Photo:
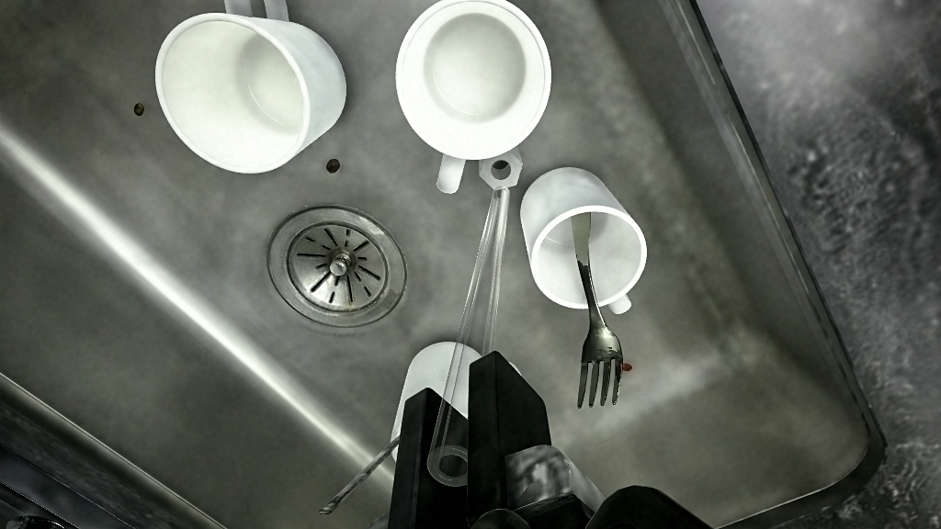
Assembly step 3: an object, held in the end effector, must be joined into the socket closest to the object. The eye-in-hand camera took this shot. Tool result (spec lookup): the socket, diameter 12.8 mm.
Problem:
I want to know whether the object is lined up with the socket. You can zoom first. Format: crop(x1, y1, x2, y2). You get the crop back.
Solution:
crop(450, 120, 550, 220)
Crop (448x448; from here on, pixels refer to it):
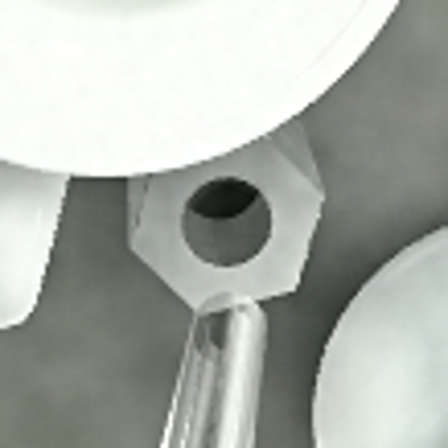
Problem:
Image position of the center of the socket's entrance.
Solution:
(226, 222)
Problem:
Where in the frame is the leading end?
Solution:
(229, 329)
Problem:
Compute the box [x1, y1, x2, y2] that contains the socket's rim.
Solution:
[181, 178, 271, 266]
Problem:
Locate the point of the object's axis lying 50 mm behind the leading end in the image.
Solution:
(209, 441)
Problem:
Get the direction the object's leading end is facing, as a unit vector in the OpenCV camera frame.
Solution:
[0.11, -0.39, 0.92]
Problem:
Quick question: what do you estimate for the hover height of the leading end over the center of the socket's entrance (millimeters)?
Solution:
24.5 mm
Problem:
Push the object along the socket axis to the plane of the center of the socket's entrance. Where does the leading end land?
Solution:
(221, 276)
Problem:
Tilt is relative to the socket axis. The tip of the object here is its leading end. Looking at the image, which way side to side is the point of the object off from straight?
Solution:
Right
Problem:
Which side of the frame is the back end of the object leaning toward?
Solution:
Left
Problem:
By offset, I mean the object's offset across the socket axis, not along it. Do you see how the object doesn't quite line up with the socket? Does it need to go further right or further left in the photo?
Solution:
It needs to go further right.
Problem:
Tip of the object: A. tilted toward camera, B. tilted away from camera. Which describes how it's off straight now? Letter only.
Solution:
B
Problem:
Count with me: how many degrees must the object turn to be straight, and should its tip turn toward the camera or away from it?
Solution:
5 degrees, toward the camera.
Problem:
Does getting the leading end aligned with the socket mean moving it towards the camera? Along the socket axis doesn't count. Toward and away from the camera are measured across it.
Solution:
Yes
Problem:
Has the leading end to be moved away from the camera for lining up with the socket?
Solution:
No
